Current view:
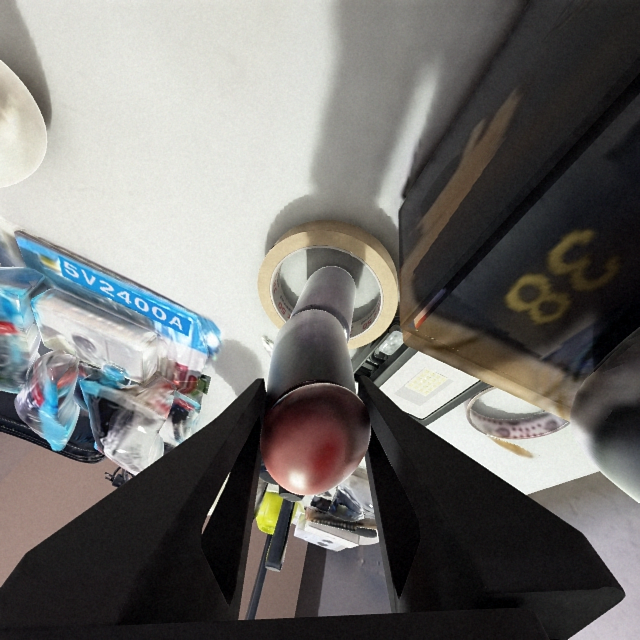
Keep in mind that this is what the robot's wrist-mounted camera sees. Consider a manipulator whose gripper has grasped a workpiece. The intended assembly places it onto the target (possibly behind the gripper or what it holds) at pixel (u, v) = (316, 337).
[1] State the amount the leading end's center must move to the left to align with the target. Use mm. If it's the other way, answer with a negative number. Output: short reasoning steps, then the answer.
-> Leading end at x=309, y=350, target at x=316, y=337
Gap along the axis ≈ 17.4 mm
Pushed straight on, it lands at x=315, y=330
Its miss has a component of 2.8 px to the left
Scale that way ≈ 1.65 px/mm
Offset = 2.8 / 1.65 = 1.7 mm
Answer: -1.7
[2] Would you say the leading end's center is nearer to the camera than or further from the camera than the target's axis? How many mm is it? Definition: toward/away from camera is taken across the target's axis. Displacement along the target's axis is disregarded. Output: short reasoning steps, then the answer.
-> Leading end at x=309, y=350, target at x=316, y=337
Gap along the axis ≈ 17.4 mm
Pushed straight on, it lands at x=315, y=330
Its miss has a component of 6.1 px nearer to the camera
Scale that way ≈ 1.21 px/mm
Offset = 6.1 / 1.21 = 5.0 mm
Answer: 5.0 mm nearer
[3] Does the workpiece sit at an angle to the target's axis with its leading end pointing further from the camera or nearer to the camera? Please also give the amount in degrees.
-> 19 degrees further
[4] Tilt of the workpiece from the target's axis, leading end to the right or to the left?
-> left
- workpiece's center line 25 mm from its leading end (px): x=309, y=376
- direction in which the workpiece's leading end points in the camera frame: [-0.05, -0.37, 0.93]
